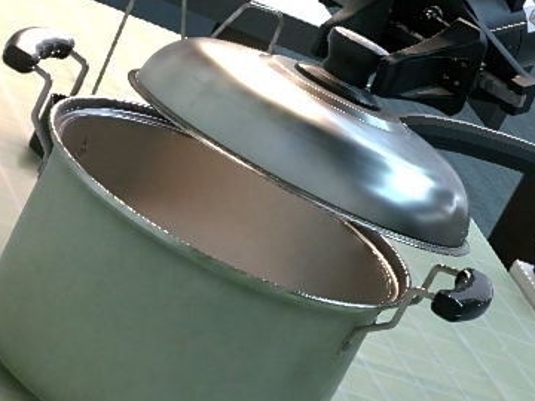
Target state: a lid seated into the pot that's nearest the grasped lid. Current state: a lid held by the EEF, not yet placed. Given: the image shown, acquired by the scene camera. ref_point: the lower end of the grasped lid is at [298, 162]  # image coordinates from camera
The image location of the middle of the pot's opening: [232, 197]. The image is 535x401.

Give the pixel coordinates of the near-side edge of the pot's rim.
[202, 251]
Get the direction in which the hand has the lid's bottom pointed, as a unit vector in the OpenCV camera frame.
[-0.45, 0.87, 0.19]
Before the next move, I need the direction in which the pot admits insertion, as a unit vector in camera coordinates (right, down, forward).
[-0.44, 0.85, 0.31]
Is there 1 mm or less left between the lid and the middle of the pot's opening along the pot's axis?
no
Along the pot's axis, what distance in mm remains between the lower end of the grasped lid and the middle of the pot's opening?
32 mm
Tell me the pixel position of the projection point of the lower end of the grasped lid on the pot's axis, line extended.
[258, 147]
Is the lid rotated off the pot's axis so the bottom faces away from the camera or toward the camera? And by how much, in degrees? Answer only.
6.8° toward
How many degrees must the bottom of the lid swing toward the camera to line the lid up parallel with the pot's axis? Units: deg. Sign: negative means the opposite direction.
-6.8
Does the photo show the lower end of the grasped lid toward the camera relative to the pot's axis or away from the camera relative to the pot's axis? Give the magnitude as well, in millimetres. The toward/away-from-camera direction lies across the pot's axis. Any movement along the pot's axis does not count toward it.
Hard to tell from this view: probably between 7 mm away and 19 mm away. A closer look or another angle would help.
